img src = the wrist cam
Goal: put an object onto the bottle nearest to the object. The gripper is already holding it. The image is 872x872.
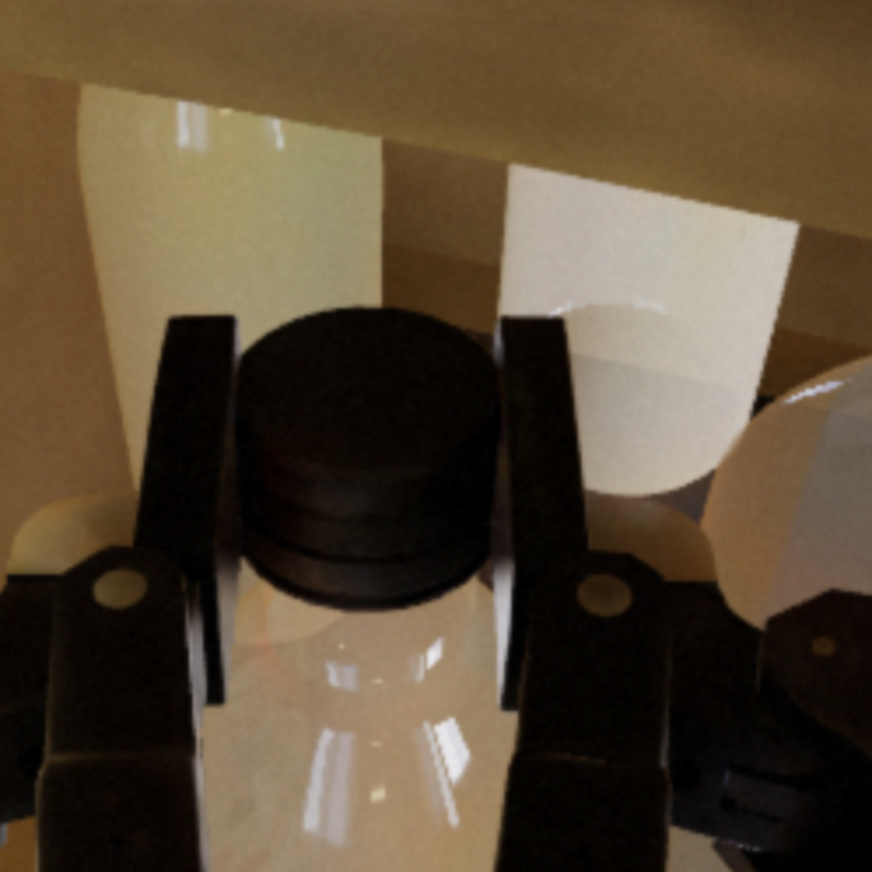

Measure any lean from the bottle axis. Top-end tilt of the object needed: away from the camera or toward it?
The top end needs tilting 13.2° toward the camera.

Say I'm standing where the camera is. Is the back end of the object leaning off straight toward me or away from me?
Away
